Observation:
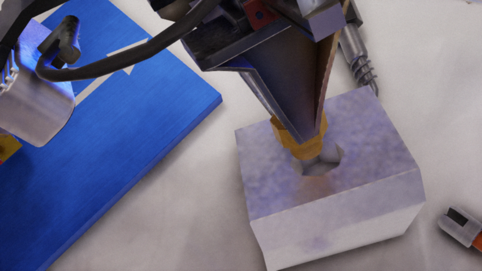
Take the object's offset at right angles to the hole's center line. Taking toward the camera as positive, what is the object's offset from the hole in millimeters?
-6.5 mm
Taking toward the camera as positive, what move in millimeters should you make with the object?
6.5 mm
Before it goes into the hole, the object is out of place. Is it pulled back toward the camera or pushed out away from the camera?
Pushed out
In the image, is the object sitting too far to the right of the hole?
No
